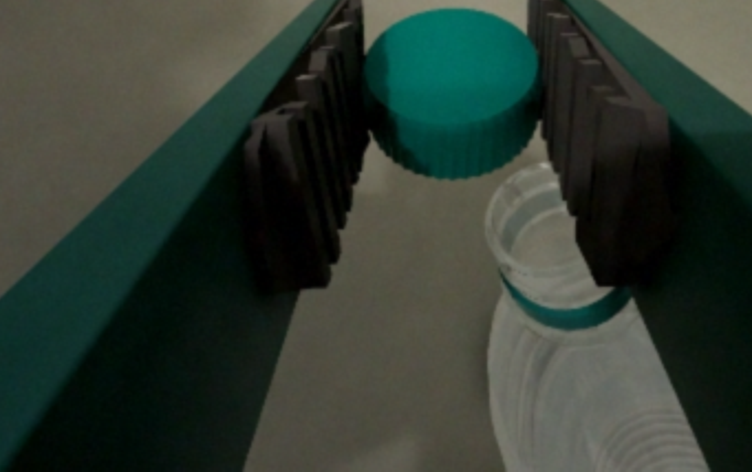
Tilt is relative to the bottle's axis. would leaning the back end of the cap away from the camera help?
yes

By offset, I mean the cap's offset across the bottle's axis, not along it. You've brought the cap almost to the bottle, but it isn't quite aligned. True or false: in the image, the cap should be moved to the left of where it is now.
False

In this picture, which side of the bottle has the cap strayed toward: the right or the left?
It has strayed toward the left.

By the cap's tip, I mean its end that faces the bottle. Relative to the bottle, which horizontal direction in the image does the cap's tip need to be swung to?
Right

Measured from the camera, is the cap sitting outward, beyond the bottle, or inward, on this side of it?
Outward

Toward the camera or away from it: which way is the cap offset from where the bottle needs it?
Away
